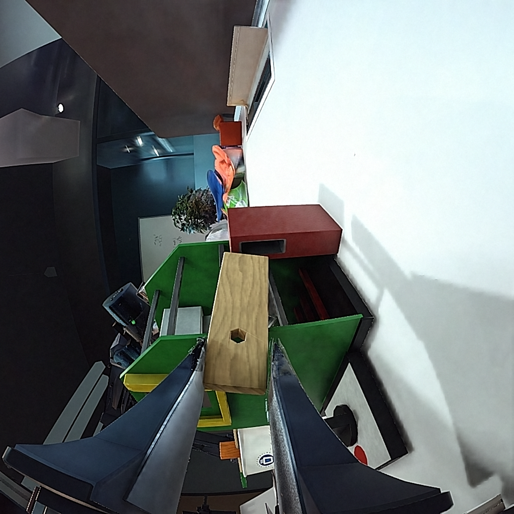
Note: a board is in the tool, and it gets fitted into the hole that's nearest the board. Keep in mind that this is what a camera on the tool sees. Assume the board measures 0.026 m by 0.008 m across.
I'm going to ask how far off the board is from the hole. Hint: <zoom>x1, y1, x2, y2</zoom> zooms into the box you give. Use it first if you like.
<zoom>150, 190, 360, 400</zoom>
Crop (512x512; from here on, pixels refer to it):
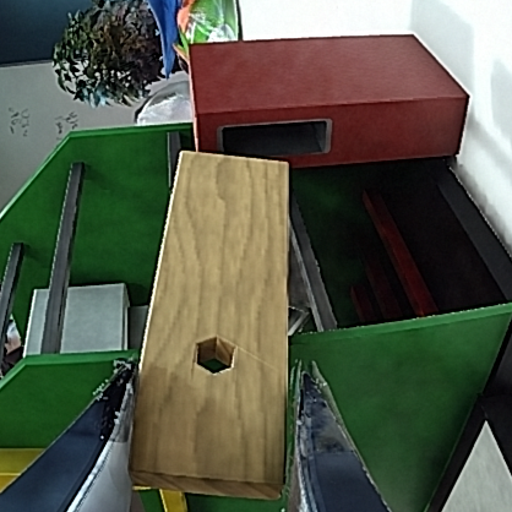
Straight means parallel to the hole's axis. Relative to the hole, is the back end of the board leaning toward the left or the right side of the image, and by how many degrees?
Toward the left side, 11.3 degrees
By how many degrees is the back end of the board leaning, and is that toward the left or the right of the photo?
11.3°, toward the left.
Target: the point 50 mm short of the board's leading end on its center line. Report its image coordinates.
(216, 338)
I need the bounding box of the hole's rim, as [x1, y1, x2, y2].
[222, 120, 327, 159]
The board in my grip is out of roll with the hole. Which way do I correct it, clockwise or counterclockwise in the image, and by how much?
Counterclockwise, by 6.1°.
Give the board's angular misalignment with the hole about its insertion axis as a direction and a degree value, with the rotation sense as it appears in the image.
clockwise 6.1 deg
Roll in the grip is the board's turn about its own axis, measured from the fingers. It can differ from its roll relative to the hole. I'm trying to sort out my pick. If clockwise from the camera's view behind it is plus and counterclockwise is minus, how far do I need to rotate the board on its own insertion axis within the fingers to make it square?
-5.5°
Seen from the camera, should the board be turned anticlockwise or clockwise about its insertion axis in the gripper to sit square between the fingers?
Anticlockwise
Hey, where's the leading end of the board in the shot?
(233, 167)
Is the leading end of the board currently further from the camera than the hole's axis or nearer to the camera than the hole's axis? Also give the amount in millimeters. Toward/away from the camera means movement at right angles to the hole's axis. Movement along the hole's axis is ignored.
nearer, 4.1 mm
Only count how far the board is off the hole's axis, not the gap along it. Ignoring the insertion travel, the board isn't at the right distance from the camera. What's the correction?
Move it farther from the camera.
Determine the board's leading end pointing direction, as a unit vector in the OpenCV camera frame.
[0.03, -0.64, 0.77]
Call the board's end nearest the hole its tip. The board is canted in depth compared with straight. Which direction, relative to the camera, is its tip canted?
Toward the camera
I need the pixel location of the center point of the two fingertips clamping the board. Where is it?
(214, 400)
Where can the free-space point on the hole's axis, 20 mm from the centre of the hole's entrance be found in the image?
(288, 182)
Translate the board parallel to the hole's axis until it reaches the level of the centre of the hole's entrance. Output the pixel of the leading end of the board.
(227, 138)
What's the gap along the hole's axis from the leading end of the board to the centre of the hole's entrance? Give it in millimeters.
13.7 mm
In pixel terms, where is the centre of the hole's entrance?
(274, 139)
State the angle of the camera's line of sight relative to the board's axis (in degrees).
40.5 degrees
